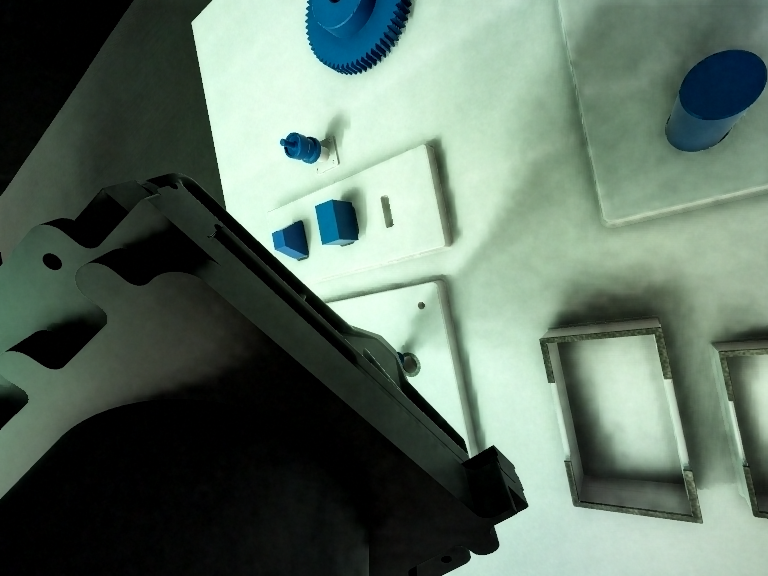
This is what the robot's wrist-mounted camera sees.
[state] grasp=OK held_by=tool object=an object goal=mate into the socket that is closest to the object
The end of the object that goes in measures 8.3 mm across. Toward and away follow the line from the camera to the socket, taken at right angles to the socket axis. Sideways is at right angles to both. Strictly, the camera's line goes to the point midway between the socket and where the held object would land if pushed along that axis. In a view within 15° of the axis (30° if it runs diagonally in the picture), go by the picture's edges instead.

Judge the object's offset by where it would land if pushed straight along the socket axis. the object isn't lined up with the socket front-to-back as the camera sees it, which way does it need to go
forward, toward the camera
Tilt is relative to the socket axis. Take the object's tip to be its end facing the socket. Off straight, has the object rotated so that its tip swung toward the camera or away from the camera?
Away from the camera
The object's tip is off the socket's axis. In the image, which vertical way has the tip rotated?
Down
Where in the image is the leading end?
(396, 359)
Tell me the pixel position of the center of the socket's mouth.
(409, 364)
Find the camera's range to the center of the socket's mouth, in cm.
19.6 cm
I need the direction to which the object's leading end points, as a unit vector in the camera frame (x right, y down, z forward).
[0.44, 0.17, 0.88]
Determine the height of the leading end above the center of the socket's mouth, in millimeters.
4 mm
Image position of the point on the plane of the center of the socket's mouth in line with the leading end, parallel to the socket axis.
(401, 357)
